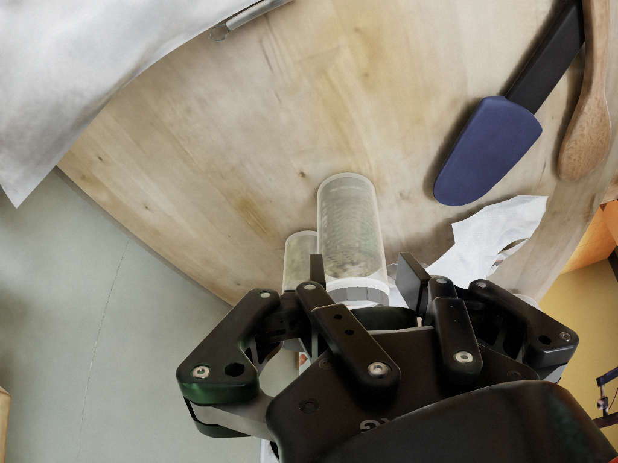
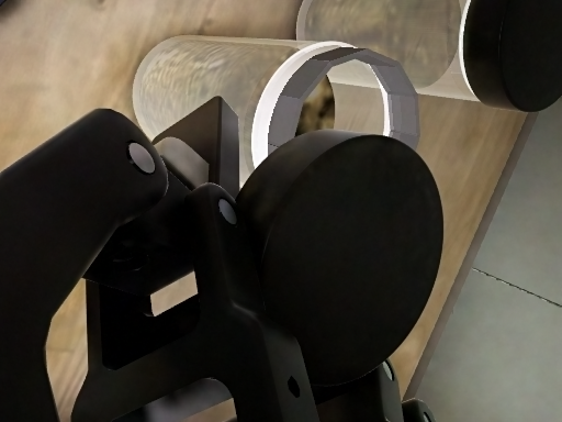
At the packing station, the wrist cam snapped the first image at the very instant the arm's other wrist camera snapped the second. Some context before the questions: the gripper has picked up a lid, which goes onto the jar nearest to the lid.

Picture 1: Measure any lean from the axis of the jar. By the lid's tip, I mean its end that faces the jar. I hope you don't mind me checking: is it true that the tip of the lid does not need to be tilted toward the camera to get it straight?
Yes
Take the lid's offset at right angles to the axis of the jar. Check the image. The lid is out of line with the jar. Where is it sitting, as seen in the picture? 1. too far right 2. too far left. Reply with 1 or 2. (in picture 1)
1
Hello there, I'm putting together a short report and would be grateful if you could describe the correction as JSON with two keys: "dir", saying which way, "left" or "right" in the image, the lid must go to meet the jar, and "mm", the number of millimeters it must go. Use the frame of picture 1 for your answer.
{"dir": "left", "mm": 8}
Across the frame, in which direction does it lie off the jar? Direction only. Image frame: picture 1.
right
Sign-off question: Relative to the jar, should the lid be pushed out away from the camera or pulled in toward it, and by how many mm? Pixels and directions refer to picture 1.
Out away from the camera, 29 mm
